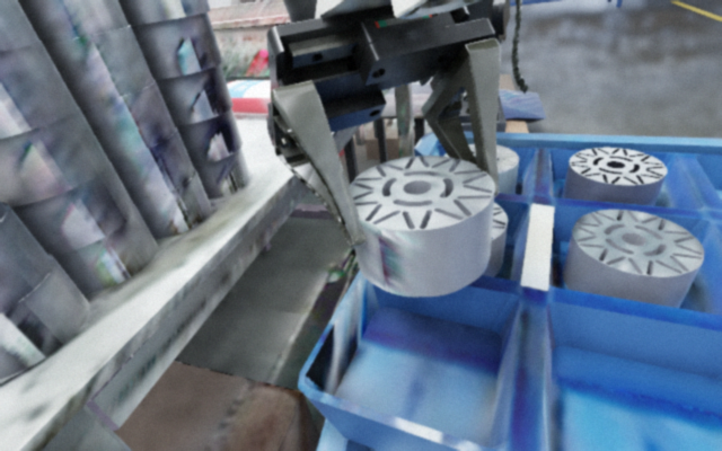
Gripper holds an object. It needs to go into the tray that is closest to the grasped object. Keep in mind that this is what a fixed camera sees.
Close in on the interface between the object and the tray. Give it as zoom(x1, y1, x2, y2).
zoom(250, 71, 630, 451)
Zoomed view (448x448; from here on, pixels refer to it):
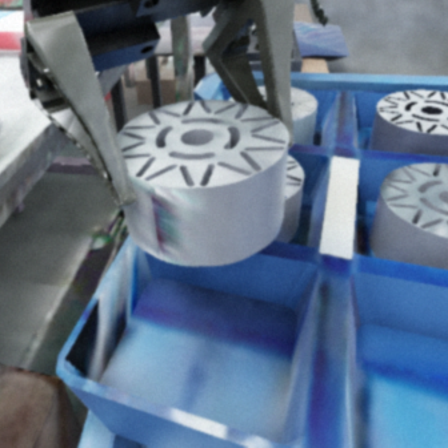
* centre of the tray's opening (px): (199, 313)
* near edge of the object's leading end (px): (205, 266)
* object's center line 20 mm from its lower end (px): (199, 176)
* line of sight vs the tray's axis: 38 degrees
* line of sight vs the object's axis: 51 degrees
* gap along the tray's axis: 49.0 mm
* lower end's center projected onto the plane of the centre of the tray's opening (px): (205, 279)
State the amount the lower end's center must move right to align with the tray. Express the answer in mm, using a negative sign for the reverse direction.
-4.1
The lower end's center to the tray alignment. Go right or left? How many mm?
4.1 mm left
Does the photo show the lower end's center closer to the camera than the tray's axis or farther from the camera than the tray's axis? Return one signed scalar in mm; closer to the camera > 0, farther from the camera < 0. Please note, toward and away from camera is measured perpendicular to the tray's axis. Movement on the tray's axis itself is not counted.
-22.4
